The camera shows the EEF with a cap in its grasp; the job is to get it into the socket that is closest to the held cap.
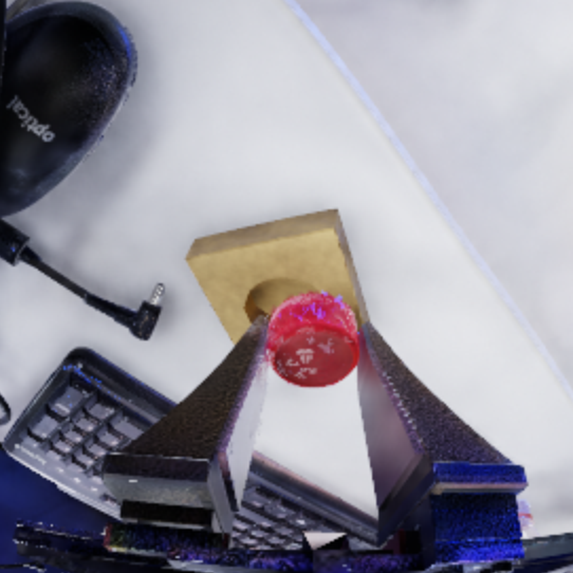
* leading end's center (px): (311, 323)
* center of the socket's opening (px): (286, 310)
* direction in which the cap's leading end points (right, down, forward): [-0.02, -0.69, 0.72]
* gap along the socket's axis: 17.5 mm
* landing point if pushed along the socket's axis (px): (316, 292)

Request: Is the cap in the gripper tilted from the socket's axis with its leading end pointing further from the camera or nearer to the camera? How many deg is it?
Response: 5° further

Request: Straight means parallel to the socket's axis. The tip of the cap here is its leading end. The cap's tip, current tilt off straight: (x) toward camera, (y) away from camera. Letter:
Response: y

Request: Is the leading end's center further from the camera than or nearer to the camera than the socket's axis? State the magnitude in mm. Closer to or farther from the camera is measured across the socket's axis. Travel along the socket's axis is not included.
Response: 13.1 mm nearer

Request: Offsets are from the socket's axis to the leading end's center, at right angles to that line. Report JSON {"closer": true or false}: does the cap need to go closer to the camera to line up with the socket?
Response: {"closer": false}

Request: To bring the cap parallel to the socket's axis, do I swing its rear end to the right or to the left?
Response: left

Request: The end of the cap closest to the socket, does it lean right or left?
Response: It leans left.

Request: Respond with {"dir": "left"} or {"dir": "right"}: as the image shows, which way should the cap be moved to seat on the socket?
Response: {"dir": "left"}
